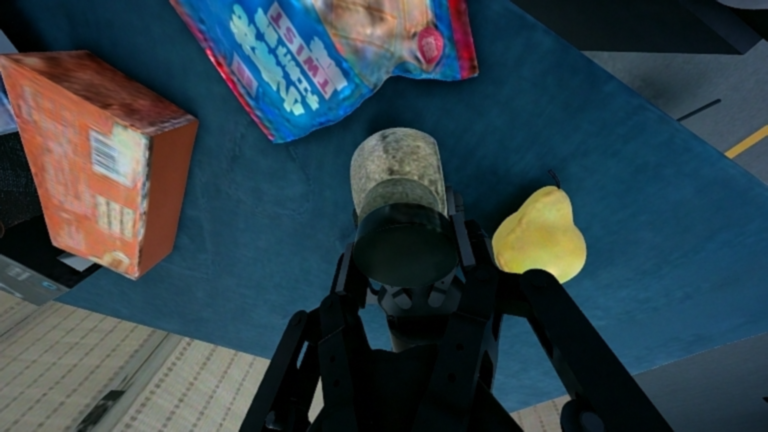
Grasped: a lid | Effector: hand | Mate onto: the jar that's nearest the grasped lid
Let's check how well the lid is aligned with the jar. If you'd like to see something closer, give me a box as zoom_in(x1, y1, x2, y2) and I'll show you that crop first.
zoom_in(310, 150, 500, 340)
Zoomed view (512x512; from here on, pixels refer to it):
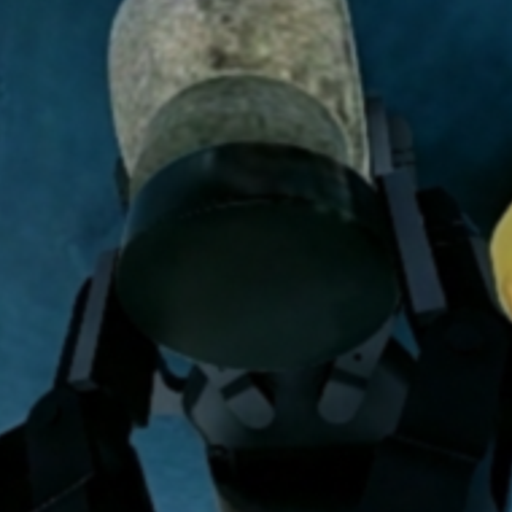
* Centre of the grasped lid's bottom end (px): (255, 237)
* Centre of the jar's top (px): (240, 207)
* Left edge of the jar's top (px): (127, 202)
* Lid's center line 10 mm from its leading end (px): (255, 271)
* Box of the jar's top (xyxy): [128, 108, 355, 286]
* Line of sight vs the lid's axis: 48°
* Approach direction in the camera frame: [0.09, -0.59, 0.80]
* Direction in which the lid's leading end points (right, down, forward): [0.07, -0.68, 0.73]
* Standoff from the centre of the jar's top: 7.4 mm
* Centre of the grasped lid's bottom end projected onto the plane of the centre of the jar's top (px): (255, 217)
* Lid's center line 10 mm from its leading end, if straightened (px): (254, 267)
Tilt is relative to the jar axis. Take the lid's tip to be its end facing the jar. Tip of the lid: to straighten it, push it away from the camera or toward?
Away
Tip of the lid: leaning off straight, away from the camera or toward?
Toward
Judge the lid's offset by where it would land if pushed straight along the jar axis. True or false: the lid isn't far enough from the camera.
False
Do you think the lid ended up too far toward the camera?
No
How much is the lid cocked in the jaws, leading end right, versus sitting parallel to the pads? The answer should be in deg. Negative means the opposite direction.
0
